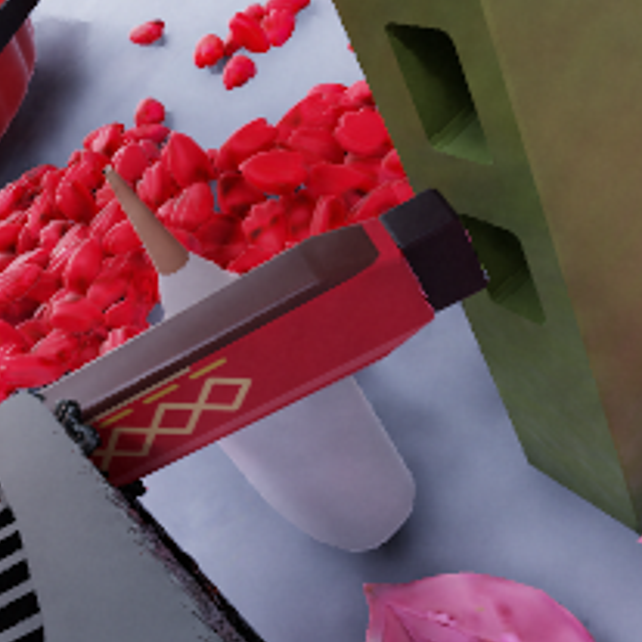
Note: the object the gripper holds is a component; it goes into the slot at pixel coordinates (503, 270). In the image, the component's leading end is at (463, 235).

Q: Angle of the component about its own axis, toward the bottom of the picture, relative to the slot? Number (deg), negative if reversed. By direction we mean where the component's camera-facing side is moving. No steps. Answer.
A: 2.0
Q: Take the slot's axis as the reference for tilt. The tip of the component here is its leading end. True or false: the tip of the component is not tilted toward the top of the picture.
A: True
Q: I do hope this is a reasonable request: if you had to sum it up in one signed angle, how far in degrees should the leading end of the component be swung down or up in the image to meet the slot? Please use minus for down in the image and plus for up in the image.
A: +15.4°
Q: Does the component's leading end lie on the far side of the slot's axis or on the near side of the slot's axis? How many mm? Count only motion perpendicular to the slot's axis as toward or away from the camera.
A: near side, 11.4 mm
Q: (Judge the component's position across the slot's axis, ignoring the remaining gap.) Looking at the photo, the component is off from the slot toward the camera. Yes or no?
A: Yes
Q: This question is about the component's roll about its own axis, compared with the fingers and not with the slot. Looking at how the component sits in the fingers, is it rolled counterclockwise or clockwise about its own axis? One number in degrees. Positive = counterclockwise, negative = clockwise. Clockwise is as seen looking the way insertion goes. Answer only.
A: -8.7
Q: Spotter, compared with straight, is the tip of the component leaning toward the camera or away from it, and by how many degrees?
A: Toward the camera, 16.4°
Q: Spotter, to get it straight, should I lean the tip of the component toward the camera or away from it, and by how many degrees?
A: Away from the camera, 16.4°
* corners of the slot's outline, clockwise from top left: (455, 210), (517, 233), (549, 329), (491, 302)
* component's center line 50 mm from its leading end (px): (114, 421)
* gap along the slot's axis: 4.9 mm
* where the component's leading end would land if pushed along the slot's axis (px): (495, 207)
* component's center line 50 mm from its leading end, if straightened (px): (151, 513)
